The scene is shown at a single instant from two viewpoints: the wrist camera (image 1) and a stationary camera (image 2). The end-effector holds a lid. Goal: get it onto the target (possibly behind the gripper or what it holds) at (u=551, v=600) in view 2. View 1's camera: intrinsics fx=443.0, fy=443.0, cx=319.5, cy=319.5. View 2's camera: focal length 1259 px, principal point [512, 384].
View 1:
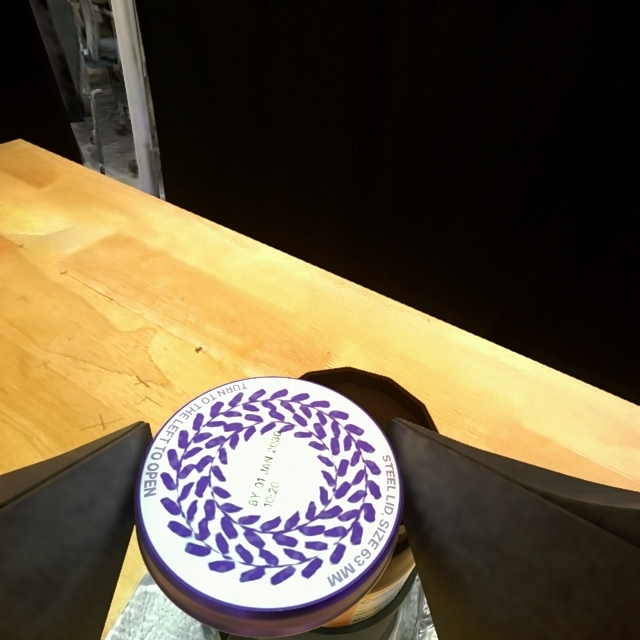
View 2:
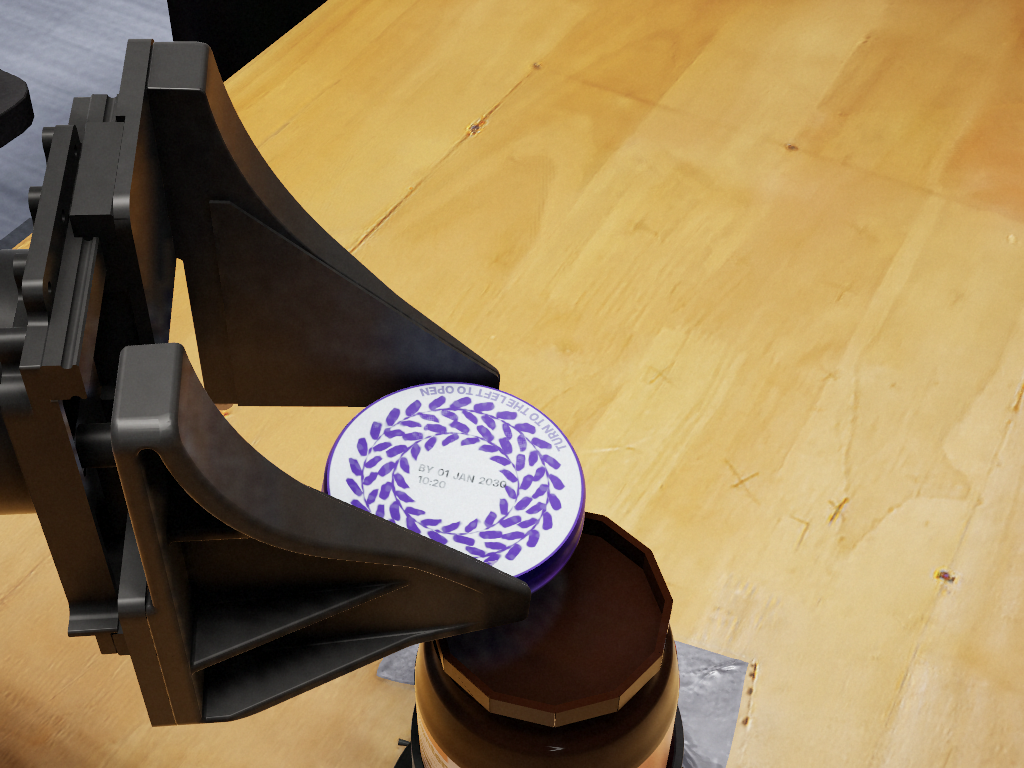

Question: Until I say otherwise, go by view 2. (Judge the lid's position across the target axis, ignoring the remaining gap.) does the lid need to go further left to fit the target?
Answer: no
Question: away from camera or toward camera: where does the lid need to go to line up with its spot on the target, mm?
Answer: toward camera, 23.0 mm
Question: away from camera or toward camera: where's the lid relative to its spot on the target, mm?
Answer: away from camera, 23.0 mm
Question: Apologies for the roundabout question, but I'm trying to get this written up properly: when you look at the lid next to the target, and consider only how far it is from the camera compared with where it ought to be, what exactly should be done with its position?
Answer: Move it closer to the camera
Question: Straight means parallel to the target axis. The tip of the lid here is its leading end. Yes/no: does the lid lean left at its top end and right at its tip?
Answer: no
